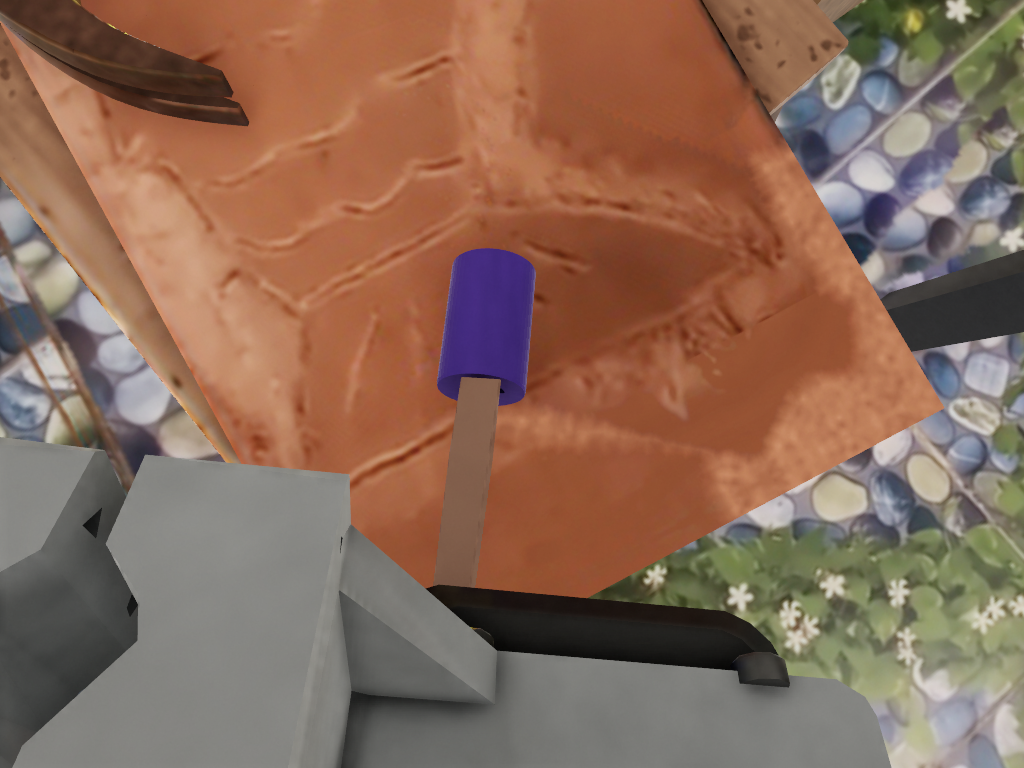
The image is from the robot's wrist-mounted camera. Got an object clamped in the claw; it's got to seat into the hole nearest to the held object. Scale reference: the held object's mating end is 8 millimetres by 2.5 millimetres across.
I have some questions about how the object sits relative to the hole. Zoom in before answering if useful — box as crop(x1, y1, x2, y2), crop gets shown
crop(370, 330, 610, 570)
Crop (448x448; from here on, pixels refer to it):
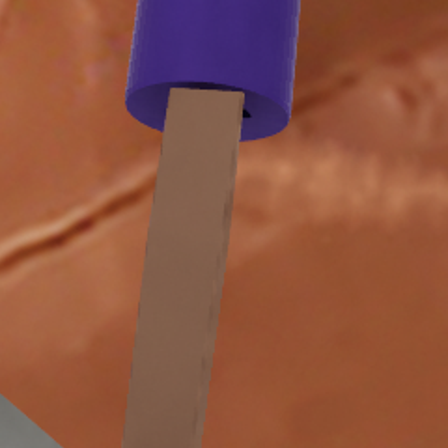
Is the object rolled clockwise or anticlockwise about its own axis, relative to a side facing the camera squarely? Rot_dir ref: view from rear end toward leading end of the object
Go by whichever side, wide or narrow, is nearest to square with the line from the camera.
anticlockwise
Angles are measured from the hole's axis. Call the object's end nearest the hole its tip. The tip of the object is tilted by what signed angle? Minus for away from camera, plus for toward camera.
+10°
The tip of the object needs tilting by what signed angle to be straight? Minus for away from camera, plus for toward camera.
-10°
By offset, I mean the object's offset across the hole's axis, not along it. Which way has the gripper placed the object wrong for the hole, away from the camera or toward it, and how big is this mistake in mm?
Toward the camera, 8.3 mm.
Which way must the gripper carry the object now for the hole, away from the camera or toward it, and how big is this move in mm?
Away from the camera, 8.3 mm.
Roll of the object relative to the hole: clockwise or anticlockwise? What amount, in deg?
clockwise, 6°
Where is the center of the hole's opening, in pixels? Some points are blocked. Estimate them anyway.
(207, 113)
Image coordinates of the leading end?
(207, 90)
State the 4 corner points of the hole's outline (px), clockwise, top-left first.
(161, 108), (241, 104), (253, 117), (174, 121)
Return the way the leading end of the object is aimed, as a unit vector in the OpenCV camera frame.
[0.12, -0.97, 0.20]
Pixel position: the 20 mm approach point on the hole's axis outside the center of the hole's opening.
(187, 294)
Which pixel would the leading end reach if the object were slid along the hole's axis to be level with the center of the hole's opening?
(207, 84)
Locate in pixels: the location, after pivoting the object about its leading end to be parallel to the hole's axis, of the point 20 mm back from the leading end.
(186, 281)
